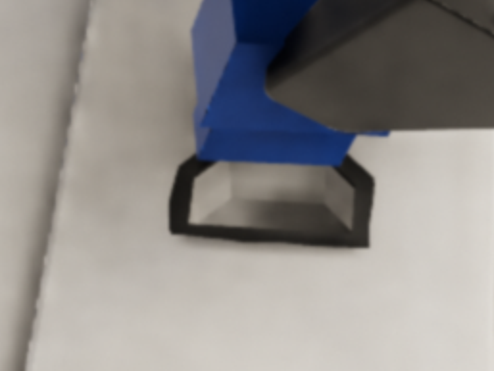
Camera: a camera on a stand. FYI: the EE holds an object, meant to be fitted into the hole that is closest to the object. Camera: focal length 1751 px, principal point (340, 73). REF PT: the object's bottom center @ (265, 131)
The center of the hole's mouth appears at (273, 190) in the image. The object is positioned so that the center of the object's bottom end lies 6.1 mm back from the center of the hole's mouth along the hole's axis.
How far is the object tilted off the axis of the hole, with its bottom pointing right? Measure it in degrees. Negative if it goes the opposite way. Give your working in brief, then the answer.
Bottom at (265, 131)
10 mm back along its center line: (289, 83)
If it were straight, that would be at (264, 82)
The difference has a component of 25.2 px right
At about 9.29 px/mm, that's 25.2 / 9.29 = 2.7 mm
Its rear end leans asin(2.7 / 10) = 16° that way, so its bottom points left
Answer: -16

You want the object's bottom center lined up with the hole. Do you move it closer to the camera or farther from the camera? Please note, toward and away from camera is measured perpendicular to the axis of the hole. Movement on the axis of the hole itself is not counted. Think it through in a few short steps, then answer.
Bottom at (265, 131), hole at (273, 190)
Gap along the axis ≈ 6.1 mm
Pushed straight in, it lands at (266, 159)
Its miss has a component of 31.0 px farther from the camera
Scale that way ≈ 7.52 px/mm
Offset = 31.0 / 7.52 = 4.1 mm
Answer: closer

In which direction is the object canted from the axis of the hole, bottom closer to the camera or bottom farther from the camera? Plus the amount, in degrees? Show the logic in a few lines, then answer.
Bottom at (265, 131)
10 mm back along its center line: (289, 83)
If it were straight, that would be at (264, 82)
The difference has a component of 0.1 px farther from the camera
At about 7.73 px/mm, that's 0.1 / 7.73 = 0.0 mm
Its rear end leans asin(0.0 / 10) = 0° that way
Answer: 0°

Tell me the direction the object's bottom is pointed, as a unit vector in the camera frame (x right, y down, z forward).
[-0.29, 0.55, 0.79]

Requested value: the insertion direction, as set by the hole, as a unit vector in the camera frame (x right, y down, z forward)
[-0.02, 0.56, 0.83]

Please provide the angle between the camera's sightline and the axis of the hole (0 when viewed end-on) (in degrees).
30°
